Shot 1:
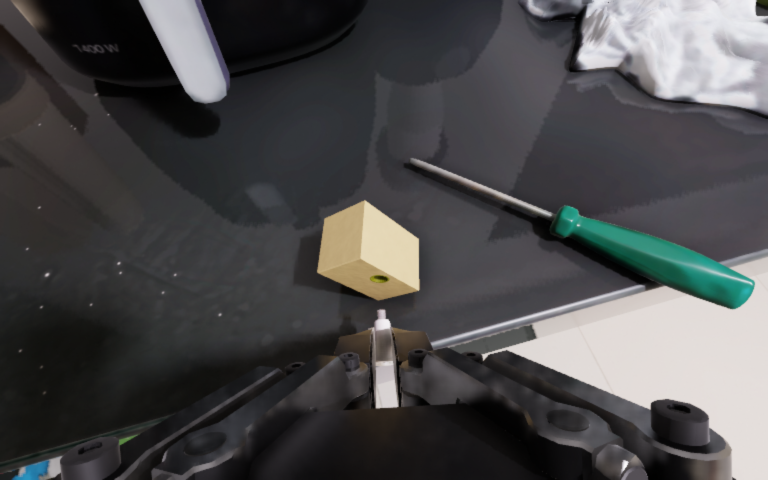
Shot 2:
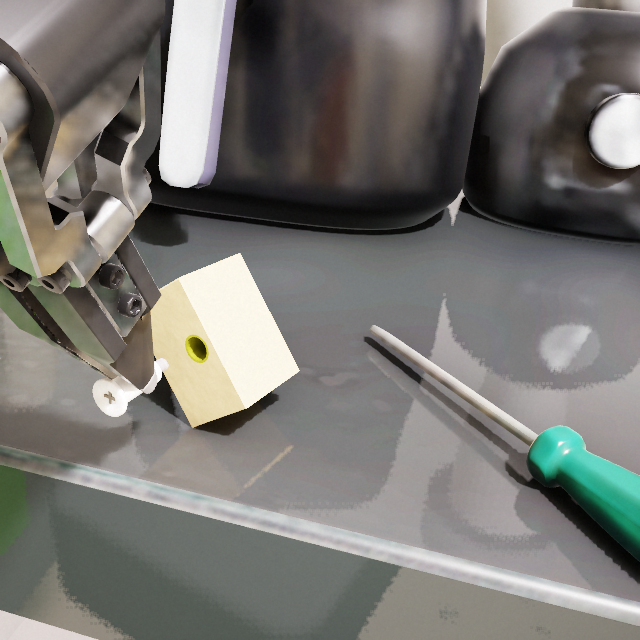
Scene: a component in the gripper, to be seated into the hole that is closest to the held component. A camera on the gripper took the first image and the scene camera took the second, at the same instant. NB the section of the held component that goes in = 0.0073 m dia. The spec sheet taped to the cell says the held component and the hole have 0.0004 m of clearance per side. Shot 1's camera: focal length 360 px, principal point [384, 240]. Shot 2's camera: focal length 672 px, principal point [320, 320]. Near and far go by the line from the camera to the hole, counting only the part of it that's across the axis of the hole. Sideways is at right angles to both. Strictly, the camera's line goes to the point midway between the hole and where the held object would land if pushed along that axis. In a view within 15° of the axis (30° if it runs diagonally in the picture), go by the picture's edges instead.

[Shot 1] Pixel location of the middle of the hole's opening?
[379, 279]
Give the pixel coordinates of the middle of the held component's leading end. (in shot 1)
[381, 310]
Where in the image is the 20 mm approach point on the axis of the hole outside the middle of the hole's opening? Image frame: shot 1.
[377, 319]
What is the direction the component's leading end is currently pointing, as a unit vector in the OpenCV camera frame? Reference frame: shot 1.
[-0.06, -0.87, 0.49]
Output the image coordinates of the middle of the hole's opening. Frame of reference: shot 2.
[196, 348]
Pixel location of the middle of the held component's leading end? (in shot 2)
[164, 363]
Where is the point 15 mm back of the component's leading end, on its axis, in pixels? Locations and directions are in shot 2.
[129, 385]
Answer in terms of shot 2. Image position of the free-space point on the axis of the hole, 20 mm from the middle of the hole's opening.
[151, 373]
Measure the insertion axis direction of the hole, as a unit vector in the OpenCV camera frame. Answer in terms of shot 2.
[0.52, -0.33, 0.79]
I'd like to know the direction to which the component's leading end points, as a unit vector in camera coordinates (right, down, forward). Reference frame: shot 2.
[0.44, -0.35, 0.83]
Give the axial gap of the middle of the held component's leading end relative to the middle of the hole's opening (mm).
16.3
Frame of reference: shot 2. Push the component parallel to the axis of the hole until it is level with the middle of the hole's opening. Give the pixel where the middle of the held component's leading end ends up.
[200, 343]
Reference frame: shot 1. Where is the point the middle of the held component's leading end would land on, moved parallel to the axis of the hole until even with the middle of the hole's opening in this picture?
[382, 277]
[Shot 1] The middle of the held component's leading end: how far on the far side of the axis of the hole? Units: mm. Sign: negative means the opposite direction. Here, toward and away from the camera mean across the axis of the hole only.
-2.5
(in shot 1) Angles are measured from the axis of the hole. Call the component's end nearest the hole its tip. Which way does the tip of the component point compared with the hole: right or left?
Left
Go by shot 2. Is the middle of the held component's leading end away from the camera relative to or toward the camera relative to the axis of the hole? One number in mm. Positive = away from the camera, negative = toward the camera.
-2.8
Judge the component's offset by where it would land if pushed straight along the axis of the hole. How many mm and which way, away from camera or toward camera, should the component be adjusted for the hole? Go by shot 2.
2.8 mm away from the camera.
